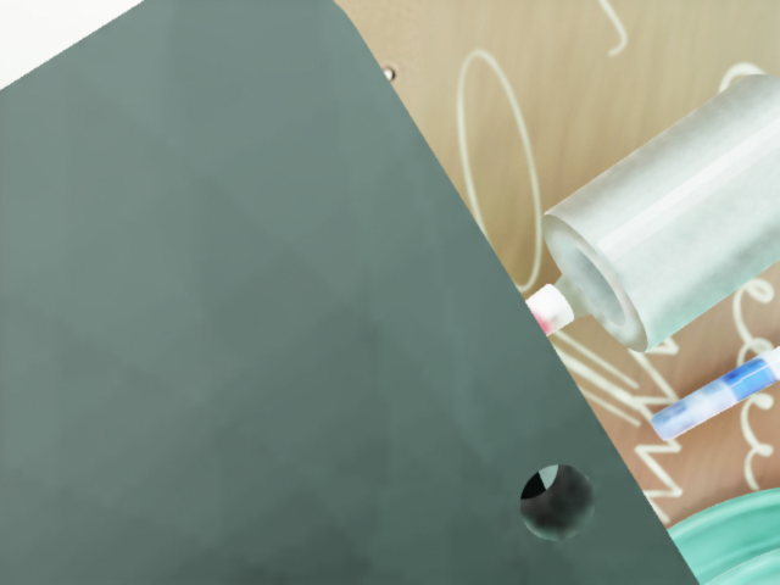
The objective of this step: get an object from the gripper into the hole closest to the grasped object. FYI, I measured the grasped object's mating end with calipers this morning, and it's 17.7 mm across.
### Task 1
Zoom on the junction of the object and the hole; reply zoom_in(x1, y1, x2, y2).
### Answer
zoom_in(540, 220, 690, 370)
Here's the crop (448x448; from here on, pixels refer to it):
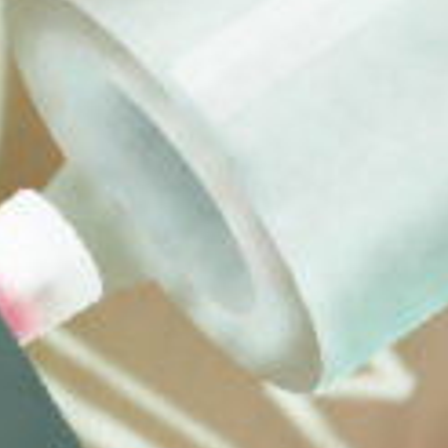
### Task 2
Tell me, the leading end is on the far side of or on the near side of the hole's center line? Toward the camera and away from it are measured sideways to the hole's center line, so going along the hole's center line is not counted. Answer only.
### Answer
far side
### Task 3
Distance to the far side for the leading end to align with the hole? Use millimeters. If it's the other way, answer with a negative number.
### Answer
-4
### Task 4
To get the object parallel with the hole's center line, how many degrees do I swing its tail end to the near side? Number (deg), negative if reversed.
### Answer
-4
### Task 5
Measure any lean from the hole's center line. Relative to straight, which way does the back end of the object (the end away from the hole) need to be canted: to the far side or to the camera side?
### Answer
Far side
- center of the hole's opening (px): (155, 188)
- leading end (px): (59, 244)
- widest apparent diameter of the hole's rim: 311 px
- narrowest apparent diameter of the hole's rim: 78 px
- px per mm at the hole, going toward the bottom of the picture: 16.5
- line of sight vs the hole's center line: 76 deg
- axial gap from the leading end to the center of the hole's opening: 6 mm
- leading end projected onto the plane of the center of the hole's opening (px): (136, 191)
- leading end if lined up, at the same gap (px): (76, 243)
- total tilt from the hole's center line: 4 deg
